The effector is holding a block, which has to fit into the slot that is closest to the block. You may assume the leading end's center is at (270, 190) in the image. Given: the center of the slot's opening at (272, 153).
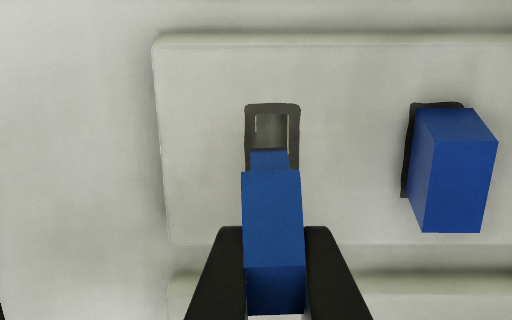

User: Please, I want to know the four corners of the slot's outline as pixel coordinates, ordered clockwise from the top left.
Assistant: (254, 113), (289, 113), (288, 191), (255, 191)
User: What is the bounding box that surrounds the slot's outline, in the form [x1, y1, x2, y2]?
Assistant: [254, 113, 289, 191]
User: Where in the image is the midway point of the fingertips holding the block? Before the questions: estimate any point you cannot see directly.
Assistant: (267, 238)
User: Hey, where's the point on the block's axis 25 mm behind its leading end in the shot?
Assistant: (275, 285)
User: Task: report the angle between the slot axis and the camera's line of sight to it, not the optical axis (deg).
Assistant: 28°
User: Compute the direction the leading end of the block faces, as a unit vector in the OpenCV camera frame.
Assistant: [-0.01, -0.52, 0.85]
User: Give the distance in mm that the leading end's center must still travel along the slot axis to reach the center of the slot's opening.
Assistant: 24.0 mm
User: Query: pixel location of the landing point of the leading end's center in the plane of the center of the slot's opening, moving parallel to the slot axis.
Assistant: (269, 134)
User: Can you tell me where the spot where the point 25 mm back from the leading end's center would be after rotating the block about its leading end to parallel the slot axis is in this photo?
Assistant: (271, 278)
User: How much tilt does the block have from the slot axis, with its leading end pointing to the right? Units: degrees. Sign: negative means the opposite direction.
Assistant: -1
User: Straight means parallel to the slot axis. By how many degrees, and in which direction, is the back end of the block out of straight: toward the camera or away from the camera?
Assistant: 3°, away from the camera
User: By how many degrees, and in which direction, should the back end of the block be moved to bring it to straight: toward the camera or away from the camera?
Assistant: 3°, toward the camera
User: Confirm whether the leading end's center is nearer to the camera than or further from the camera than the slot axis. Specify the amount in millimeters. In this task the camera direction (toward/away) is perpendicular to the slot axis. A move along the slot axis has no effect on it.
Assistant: nearer, 4.8 mm
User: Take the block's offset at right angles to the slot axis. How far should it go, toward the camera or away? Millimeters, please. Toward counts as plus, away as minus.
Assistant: -4.8 mm
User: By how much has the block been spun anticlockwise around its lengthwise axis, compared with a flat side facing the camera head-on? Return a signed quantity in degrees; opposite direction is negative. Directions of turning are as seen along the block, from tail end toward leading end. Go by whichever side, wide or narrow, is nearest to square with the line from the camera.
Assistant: -1
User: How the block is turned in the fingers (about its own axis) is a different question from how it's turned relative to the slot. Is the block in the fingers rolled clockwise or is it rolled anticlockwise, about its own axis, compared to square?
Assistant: anticlockwise
